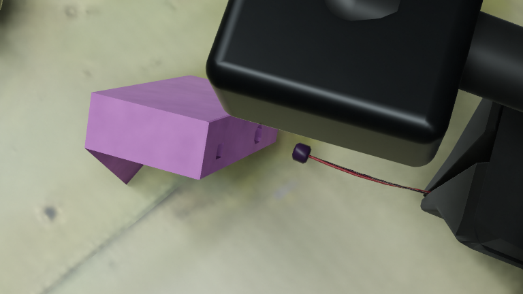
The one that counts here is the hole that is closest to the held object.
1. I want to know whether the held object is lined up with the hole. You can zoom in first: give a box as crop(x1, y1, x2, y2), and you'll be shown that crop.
crop(240, 50, 390, 200)
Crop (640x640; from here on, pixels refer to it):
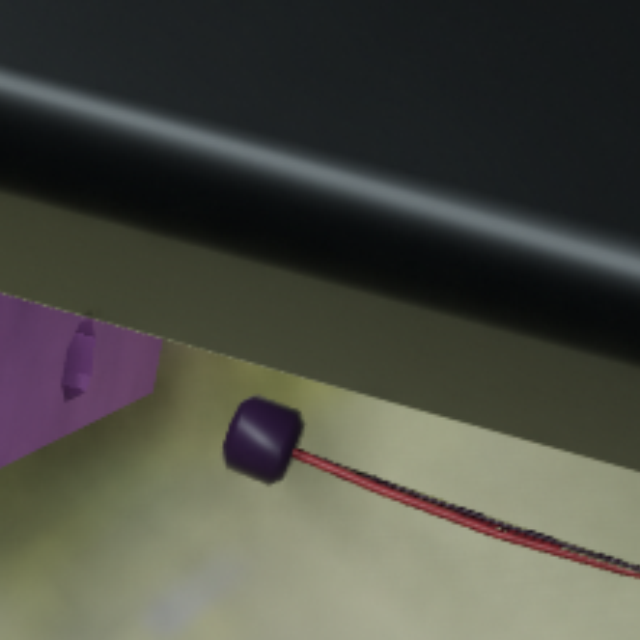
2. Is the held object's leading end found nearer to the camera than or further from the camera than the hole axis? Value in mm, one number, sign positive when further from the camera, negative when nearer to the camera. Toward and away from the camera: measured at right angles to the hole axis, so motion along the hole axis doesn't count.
-1
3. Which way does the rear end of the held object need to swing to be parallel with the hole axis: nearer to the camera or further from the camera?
nearer
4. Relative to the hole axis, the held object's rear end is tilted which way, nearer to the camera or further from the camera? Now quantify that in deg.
further, 9°
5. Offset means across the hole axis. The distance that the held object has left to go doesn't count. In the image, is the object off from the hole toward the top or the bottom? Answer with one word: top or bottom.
bottom
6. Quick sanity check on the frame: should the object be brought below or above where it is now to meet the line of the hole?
Above
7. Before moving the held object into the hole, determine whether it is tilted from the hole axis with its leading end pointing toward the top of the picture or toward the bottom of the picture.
up
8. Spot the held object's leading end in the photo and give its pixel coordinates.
[230, 429]
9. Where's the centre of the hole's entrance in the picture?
[80, 359]
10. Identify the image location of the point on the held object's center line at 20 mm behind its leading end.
[472, 517]
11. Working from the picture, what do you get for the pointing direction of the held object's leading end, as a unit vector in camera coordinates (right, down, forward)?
[-0.93, -0.34, 0.13]
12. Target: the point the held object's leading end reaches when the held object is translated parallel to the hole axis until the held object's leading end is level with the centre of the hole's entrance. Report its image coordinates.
[67, 387]
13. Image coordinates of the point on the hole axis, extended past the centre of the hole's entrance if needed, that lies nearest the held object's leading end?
[242, 400]
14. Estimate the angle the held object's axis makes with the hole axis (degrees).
11°
